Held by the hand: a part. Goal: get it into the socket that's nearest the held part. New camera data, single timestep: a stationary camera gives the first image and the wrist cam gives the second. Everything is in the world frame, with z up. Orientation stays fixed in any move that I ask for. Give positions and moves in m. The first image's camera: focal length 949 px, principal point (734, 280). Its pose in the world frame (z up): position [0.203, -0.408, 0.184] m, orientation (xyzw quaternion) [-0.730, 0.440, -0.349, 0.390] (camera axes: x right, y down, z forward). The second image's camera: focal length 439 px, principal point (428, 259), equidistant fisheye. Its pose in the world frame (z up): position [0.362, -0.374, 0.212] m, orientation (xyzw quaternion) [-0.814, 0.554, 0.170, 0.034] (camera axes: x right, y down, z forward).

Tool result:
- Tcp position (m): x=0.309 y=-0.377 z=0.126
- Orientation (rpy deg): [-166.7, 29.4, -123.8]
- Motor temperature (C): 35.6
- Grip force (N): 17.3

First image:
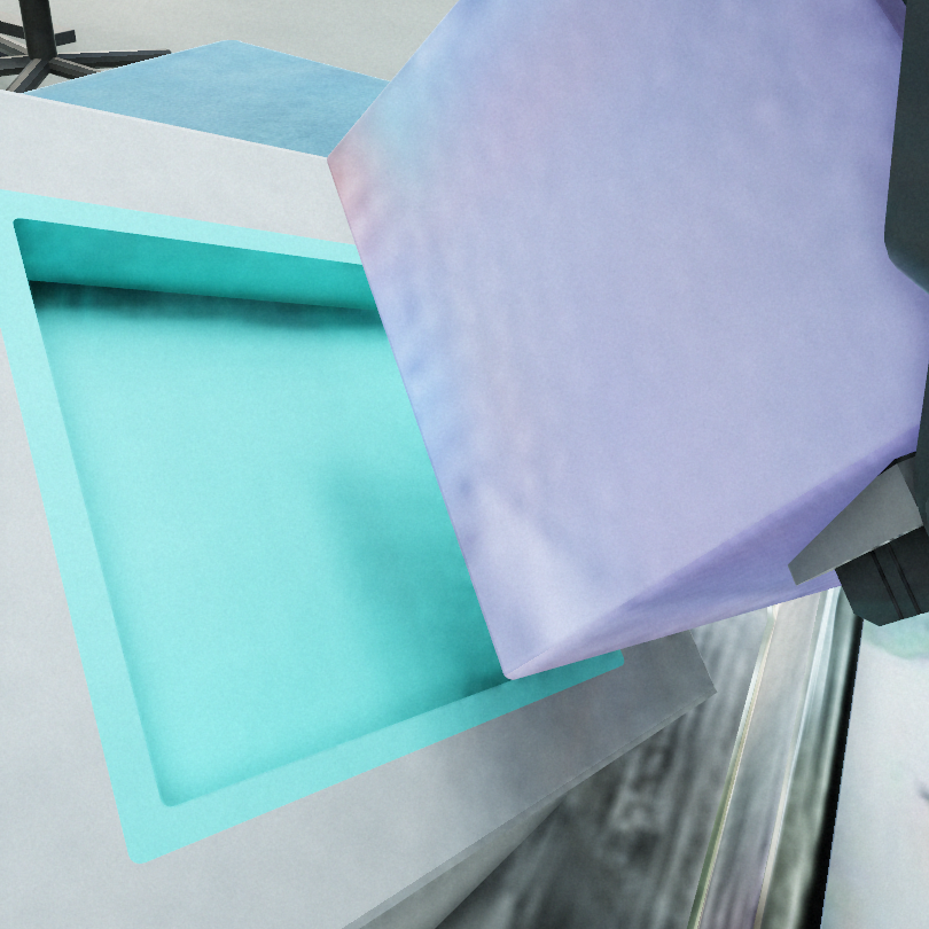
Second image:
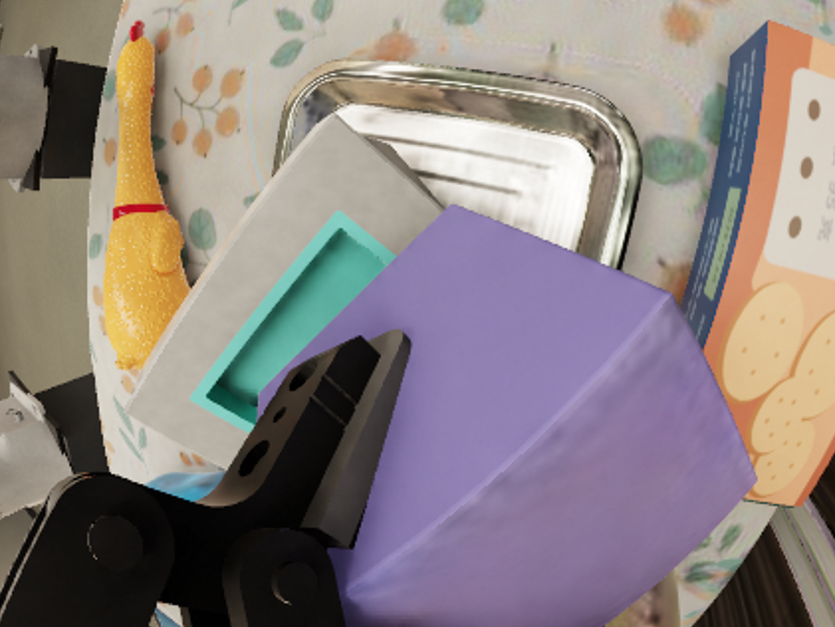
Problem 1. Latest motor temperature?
35.6 C

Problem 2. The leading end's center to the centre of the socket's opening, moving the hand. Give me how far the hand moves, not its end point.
x=-0.020 y=0.029 z=-0.013

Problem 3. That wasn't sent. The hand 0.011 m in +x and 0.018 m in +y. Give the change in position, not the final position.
x=0.011 y=0.018 z=0.000
